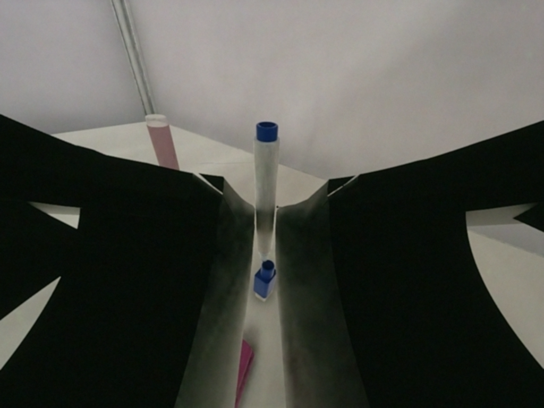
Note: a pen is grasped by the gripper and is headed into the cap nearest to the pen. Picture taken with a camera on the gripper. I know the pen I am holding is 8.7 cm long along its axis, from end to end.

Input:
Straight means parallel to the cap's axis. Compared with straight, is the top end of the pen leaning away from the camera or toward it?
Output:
Toward

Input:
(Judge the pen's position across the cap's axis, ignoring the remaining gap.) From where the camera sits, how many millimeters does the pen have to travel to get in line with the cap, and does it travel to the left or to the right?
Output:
3.1 mm, to the right

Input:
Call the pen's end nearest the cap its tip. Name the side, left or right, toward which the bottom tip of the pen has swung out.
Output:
right

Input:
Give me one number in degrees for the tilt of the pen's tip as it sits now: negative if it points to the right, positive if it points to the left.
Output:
-3°
